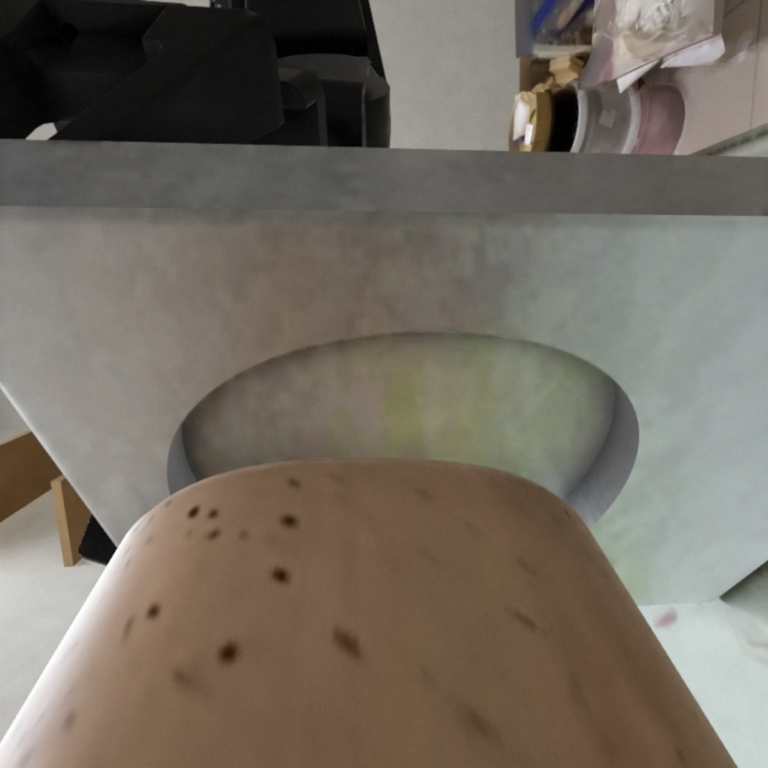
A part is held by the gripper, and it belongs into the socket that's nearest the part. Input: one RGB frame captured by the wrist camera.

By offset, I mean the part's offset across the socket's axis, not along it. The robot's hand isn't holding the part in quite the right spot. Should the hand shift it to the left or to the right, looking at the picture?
It should shift it to the right.
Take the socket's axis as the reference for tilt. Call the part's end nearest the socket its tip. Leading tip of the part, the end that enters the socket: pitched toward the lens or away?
Away
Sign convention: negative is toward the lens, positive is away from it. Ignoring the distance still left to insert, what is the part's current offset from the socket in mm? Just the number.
3.0
